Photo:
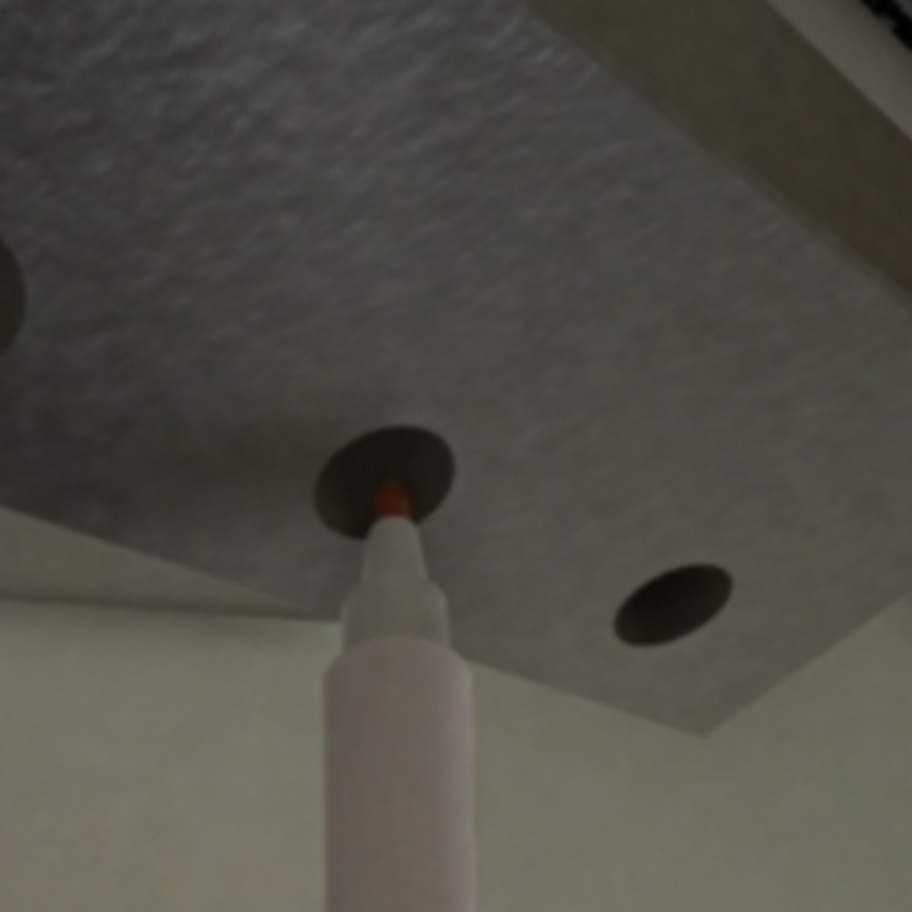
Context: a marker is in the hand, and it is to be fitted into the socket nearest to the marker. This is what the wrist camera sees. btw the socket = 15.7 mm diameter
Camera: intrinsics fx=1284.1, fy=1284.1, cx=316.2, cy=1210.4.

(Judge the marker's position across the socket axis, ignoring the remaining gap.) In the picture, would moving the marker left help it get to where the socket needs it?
Yes
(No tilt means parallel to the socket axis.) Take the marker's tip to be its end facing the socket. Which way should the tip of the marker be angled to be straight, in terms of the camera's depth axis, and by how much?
Toward the camera, 3°
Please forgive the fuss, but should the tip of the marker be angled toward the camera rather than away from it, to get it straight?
Yes
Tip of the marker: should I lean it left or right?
Left.
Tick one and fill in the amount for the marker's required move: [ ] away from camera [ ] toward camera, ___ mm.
Away from camera, 3.3 mm
